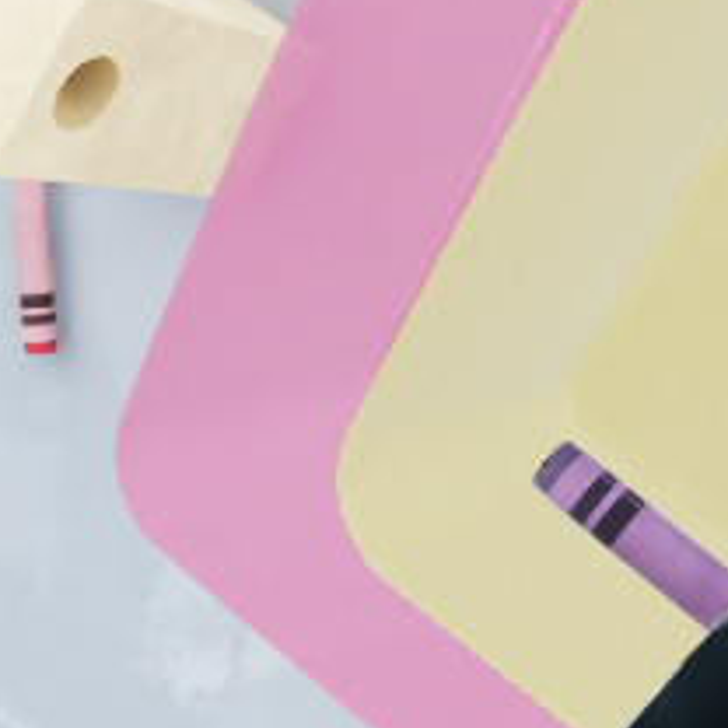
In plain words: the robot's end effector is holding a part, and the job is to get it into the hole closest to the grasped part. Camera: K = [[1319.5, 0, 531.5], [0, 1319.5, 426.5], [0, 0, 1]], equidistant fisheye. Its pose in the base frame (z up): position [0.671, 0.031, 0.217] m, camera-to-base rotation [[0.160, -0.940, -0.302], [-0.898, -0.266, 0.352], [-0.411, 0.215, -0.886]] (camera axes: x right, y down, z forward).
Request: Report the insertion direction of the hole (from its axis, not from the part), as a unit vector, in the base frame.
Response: [0.38, 0.92, 0.00]
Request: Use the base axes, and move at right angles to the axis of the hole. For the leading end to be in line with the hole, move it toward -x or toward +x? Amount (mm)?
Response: 1.4 mm +x
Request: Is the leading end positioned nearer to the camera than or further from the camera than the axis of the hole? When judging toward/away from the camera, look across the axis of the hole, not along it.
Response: Further
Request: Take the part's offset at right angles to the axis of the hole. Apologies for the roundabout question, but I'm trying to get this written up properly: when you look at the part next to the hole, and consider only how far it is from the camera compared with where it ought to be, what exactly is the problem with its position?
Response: It's too far from the camera
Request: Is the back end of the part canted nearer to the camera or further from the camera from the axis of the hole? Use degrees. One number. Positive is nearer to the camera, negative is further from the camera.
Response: -2.9
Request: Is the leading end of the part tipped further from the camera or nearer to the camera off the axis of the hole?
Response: Nearer
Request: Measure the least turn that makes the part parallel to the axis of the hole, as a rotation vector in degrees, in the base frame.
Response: [-2, 1, 2]
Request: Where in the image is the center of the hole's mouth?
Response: (86, 93)
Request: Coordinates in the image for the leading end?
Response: (548, 461)
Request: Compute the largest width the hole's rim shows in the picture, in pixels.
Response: 87
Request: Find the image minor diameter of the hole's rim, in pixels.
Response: 50
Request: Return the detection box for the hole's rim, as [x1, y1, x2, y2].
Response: [53, 56, 119, 130]
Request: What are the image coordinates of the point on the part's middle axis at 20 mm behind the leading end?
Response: (664, 555)
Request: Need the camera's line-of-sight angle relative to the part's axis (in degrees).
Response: 82.3
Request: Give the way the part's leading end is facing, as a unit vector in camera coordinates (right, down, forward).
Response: [-0.76, -0.63, 0.16]
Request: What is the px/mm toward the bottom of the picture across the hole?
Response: 6.4
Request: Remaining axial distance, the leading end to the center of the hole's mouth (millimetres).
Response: 92.6 mm
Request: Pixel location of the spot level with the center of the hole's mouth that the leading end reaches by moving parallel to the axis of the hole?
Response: (96, 101)
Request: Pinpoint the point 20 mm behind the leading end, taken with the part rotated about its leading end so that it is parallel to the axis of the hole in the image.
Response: (665, 553)
